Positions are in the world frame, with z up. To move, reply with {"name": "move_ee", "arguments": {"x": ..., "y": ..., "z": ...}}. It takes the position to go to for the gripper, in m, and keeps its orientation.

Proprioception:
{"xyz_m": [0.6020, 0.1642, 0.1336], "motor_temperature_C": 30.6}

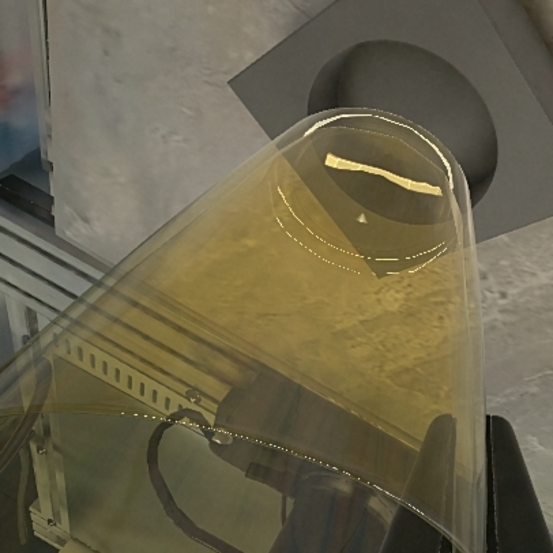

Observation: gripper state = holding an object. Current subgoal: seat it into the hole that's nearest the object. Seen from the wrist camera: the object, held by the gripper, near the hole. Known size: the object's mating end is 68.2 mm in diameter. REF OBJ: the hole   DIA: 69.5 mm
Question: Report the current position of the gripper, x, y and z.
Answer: [0.6020, 0.1642, 0.1336]
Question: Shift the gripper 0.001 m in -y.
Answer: {"name": "move_ee", "arguments": {"x": 0.6020, "y": 0.1632, "z": 0.1336}}
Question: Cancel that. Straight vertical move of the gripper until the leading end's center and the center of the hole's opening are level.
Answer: {"name": "move_ee", "arguments": {"x": 0.6020, "y": 0.1642, "z": 0.1118}}
